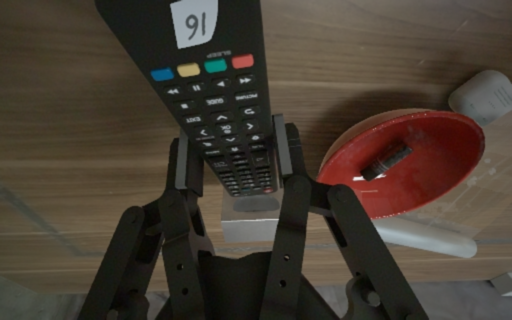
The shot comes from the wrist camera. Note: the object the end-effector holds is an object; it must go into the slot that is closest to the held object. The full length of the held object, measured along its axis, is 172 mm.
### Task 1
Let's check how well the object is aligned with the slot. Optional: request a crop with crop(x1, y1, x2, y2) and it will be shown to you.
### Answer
crop(100, 0, 410, 310)
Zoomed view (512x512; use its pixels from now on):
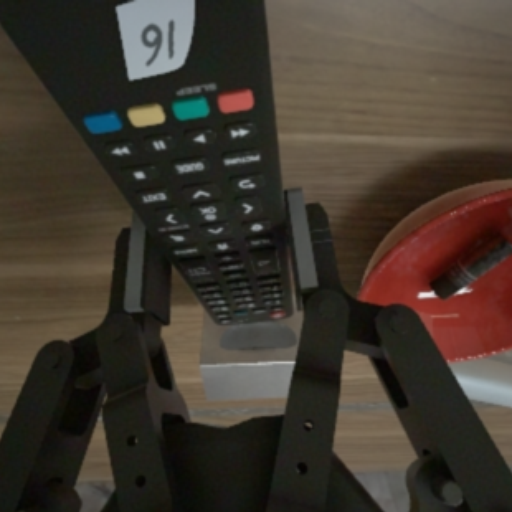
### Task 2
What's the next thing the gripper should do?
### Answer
Swing the object's tail end 7° right and 16° away from the camera, pivoting on its leading end. Shift the object 1.9 mm right. Then slide it straight in.
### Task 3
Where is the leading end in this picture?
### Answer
x=254, y=313
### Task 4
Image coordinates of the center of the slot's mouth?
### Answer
x=258, y=335
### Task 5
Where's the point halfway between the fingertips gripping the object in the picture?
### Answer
x=222, y=223
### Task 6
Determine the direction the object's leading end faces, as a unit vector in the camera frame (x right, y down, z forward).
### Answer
[0.13, 0.50, 0.86]
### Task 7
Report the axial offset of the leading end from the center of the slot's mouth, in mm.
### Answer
21.7
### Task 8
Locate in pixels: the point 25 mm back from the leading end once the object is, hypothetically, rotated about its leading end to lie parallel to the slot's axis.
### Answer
x=254, y=283
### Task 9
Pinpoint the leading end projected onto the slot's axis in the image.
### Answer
x=258, y=313
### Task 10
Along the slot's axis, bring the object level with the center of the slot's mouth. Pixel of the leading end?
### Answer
x=254, y=335
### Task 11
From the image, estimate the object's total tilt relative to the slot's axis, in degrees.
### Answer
17
